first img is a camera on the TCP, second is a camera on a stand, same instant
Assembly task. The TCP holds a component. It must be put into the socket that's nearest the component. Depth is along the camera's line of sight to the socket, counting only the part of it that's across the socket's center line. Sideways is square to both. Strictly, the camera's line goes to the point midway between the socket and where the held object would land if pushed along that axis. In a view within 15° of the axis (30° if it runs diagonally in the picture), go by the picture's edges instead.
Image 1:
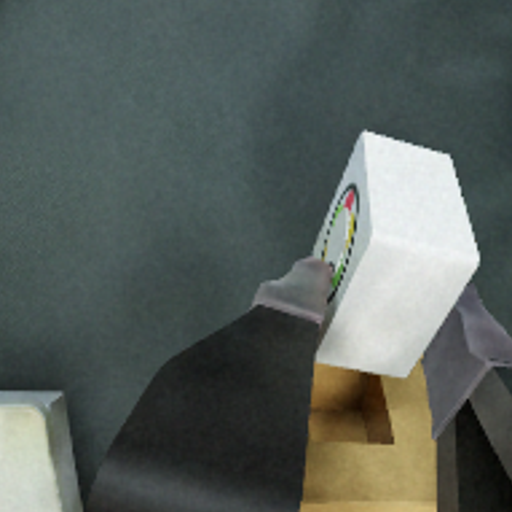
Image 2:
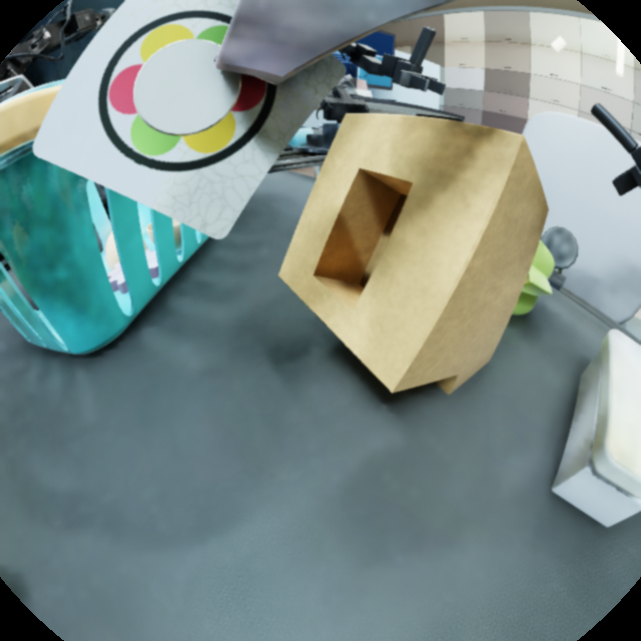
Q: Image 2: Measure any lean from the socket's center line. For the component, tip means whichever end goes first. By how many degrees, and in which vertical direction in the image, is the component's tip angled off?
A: 14° down
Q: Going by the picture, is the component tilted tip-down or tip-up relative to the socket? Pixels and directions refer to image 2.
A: tip-down
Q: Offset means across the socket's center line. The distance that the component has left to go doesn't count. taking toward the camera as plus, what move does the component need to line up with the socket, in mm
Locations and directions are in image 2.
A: -5.4 mm
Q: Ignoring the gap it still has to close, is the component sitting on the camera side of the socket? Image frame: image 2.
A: Yes
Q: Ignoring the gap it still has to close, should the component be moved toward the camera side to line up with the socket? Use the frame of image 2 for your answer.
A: No
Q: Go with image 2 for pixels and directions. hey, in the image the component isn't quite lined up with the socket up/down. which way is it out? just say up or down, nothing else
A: up
